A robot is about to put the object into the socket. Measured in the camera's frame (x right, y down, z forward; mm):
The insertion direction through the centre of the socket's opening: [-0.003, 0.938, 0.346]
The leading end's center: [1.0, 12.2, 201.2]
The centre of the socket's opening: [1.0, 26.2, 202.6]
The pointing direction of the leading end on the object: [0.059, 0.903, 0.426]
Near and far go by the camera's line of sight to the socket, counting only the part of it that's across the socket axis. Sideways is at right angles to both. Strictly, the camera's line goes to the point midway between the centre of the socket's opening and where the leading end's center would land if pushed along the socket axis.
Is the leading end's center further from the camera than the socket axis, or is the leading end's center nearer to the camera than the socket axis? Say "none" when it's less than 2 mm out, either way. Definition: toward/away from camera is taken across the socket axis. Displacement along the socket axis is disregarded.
further

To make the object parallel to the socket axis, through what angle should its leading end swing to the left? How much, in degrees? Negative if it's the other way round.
4

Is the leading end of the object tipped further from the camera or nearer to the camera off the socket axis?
further
